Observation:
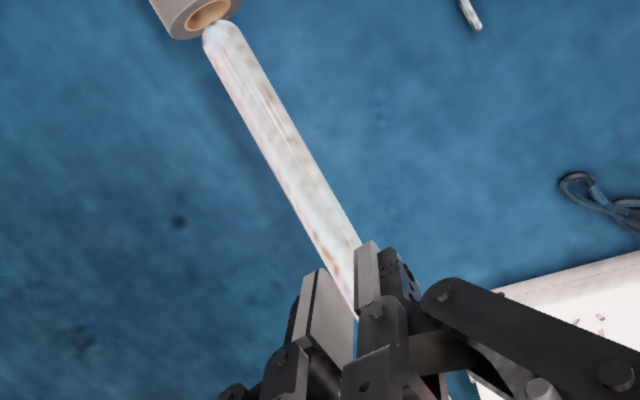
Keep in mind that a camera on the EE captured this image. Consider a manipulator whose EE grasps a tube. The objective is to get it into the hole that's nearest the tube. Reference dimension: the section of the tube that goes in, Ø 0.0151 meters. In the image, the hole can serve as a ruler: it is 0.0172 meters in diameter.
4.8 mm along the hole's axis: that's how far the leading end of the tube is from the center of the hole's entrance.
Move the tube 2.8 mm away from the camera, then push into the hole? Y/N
No. Tilt the tube's rear end 4° away from the camera, pivoting on its leading end. Then make that move, and guide it straight in.
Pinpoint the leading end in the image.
[212, 24]
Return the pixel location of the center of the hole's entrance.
[207, 15]
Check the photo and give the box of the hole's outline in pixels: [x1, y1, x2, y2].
[187, 0, 227, 29]
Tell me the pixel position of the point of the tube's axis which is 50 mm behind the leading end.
[279, 140]
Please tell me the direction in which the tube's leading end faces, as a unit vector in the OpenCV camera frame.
[-0.49, -0.87, 0.06]
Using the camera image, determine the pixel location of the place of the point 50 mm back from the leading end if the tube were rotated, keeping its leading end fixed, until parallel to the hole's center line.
[283, 140]
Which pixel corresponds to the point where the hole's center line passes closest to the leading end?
[214, 26]
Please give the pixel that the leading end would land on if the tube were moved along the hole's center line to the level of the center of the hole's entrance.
[206, 12]
